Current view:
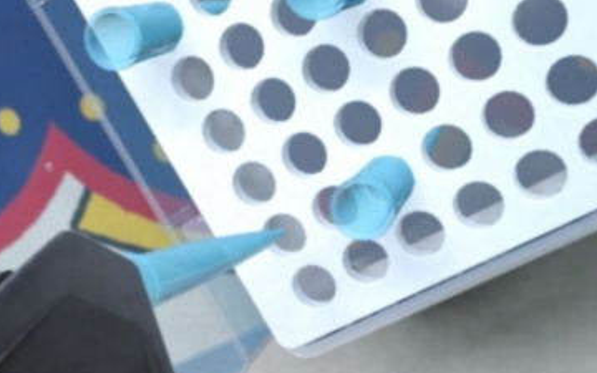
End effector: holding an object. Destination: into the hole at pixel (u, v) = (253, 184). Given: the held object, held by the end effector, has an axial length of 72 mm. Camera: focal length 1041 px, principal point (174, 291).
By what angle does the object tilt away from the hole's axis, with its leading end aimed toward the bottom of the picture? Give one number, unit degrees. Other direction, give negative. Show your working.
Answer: Leading end at (281, 233)
30 mm back along its center line: (205, 260)
If it were straight, that would be at (218, 290)
The difference has a component of 27.5 px toward the top of the picture
At about 6.56 px/mm, that's 27.5 / 6.56 = 4.2 mm
Its rear end leans asin(4.2 / 30) = 8° that way, so its leading end points toward the bottom of the picture
Answer: 8

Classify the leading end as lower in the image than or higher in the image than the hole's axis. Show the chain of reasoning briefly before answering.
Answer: Leading end at (281, 233), hole at (253, 184)
Gap along the axis ≈ 6.3 mm
Pushed straight in, it lands at (291, 223)
Its miss has a component of 34.1 px toward the bottom of the picture
Scale that way ≈ 5.56 px/mm
Offset = 34.1 / 5.56 = 6.1 mm
Answer: Lower

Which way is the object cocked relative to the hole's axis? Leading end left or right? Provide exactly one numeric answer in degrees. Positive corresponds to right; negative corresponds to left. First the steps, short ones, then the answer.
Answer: Leading end at (281, 233)
30 mm back along its center line: (205, 260)
If it were straight, that would be at (218, 290)
The difference has a component of 14.5 px left
At about 6.58 px/mm, that's 14.5 / 6.58 = 2.2 mm
Its rear end leans asin(2.2 / 30) = 4° that way, so its leading end points right
Answer: 4

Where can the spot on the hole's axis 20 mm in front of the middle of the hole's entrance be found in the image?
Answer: (212, 214)

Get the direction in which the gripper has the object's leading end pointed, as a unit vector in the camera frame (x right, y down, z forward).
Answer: [0.45, -0.18, 0.87]

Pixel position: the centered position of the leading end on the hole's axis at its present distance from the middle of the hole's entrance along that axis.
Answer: (241, 193)
